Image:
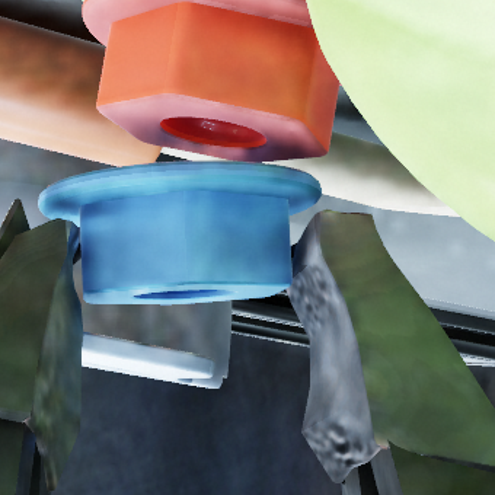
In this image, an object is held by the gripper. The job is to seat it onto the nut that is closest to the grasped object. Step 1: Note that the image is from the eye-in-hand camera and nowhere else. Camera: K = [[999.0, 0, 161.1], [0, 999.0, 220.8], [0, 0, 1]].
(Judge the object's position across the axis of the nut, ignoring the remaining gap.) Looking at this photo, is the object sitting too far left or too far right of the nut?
It's sitting too far left.
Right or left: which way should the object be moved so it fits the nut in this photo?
right
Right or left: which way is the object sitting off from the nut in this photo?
left
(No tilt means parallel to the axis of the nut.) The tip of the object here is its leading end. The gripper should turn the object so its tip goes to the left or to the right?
So the tip goes to the right.
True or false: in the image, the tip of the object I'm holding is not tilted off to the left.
False
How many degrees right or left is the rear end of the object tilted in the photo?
12.0° right.
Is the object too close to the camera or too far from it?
Too far
